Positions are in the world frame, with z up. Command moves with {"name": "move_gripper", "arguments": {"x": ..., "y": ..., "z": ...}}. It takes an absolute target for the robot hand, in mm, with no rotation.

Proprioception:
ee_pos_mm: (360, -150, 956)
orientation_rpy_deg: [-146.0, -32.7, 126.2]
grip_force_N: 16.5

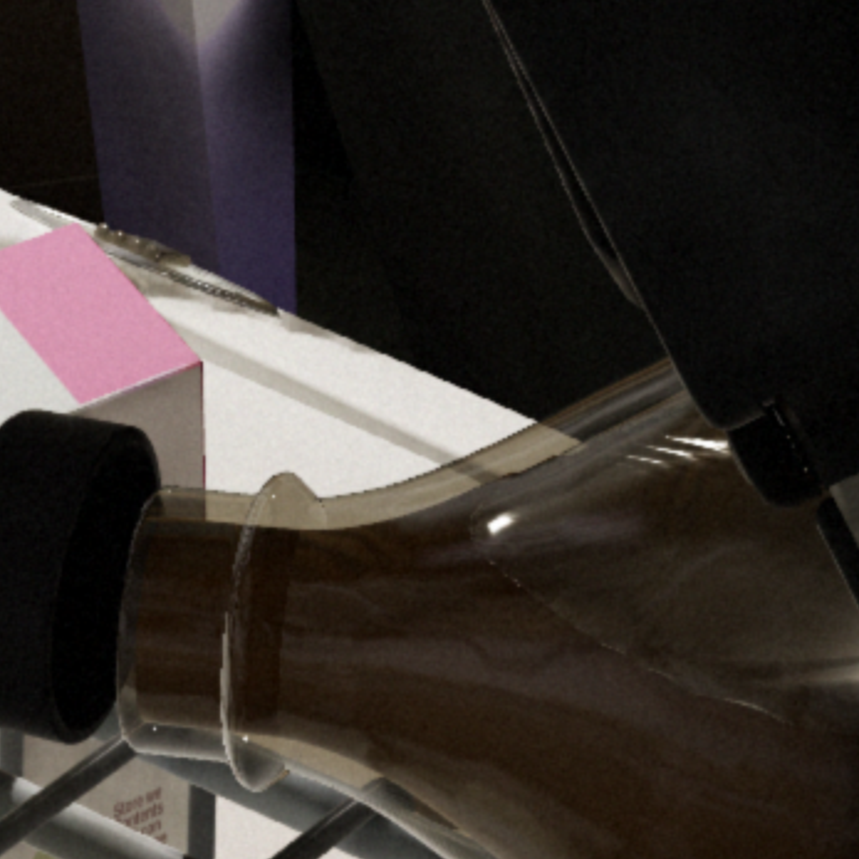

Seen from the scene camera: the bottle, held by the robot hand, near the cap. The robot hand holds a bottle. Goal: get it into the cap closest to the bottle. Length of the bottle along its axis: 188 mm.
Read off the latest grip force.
16.5 N
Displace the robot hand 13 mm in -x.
{"name": "move_gripper", "arguments": {"x": 347, "y": -150, "z": 956}}
